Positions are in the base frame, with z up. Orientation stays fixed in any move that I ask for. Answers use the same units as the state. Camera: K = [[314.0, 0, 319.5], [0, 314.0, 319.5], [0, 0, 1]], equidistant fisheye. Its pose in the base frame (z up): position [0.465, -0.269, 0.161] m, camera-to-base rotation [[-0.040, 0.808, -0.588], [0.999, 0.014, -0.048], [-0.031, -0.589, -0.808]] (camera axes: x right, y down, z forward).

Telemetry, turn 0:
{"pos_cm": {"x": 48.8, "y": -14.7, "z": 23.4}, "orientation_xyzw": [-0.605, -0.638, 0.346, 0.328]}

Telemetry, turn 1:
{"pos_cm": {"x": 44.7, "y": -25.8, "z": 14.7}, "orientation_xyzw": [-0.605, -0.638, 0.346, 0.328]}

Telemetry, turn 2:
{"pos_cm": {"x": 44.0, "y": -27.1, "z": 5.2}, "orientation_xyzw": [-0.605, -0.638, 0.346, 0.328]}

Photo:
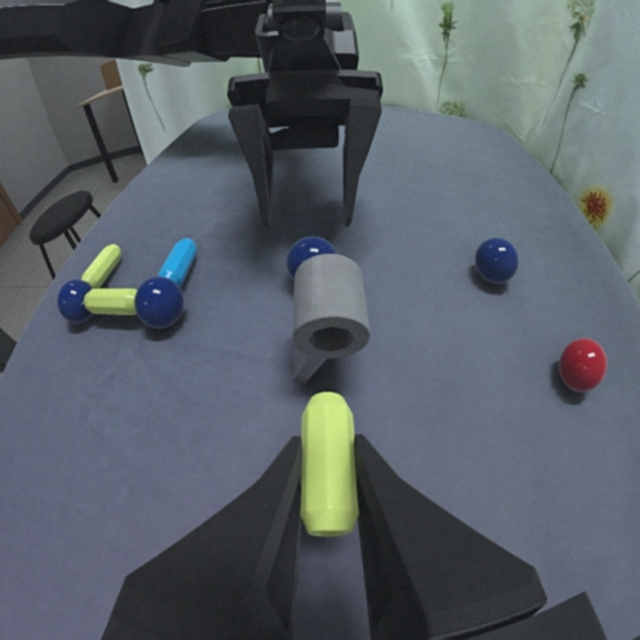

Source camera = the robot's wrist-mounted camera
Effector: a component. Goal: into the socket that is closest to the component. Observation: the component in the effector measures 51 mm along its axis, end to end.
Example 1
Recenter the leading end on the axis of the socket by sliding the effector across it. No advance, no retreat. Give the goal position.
{"x": 44.0, "y": -26.8, "z": 5.2}
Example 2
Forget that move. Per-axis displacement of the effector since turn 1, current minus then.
{"x": -0.7, "y": -1.3, "z": -9.5}
